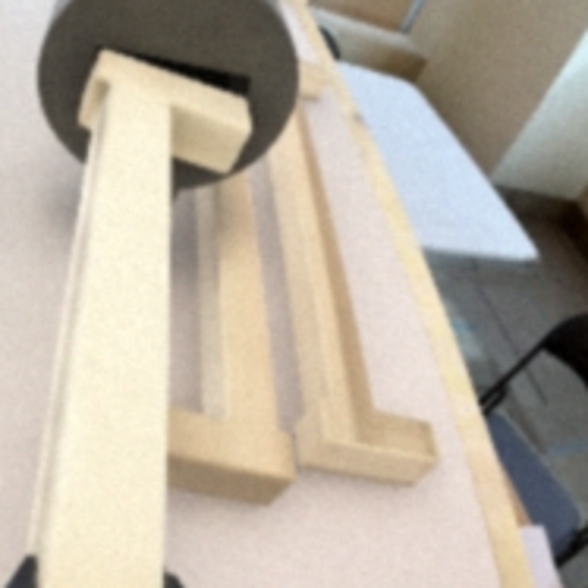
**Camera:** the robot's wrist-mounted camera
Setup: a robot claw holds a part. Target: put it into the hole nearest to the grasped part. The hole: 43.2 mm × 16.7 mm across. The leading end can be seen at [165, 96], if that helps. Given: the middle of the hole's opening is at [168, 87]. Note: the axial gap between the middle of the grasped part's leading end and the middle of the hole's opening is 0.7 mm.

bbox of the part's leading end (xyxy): [82, 46, 248, 143]
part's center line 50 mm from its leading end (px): [162, 214]
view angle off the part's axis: 31 degrees
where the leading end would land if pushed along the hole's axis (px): [165, 95]
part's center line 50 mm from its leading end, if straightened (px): [166, 214]
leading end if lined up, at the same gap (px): [168, 88]
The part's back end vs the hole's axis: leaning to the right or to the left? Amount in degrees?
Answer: left, 1 degree
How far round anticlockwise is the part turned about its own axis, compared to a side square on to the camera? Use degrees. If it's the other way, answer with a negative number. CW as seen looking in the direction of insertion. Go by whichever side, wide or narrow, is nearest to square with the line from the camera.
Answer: -21
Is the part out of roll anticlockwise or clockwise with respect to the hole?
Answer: clockwise
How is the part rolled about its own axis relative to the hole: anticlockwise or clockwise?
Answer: clockwise
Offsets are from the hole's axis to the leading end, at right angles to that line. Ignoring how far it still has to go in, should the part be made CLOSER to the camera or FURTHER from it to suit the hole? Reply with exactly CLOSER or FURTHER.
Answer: CLOSER
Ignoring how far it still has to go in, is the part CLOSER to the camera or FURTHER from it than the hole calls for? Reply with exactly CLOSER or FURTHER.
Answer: FURTHER
